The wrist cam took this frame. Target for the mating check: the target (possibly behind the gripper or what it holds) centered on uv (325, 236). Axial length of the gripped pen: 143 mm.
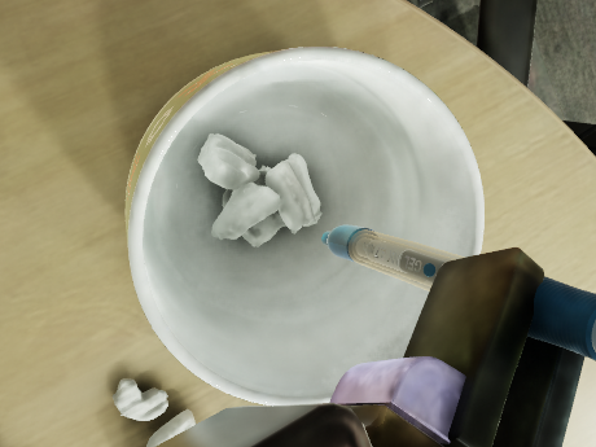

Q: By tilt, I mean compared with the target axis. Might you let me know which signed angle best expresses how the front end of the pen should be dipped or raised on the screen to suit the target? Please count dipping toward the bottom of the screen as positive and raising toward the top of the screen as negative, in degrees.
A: -6°

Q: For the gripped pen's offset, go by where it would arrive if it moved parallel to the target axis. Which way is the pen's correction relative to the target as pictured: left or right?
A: Right

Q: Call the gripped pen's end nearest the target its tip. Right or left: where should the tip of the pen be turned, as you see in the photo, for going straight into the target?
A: right

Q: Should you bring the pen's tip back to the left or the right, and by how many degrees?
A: The right, 4°

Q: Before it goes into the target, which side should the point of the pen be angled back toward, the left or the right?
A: It should be angled back toward the right.
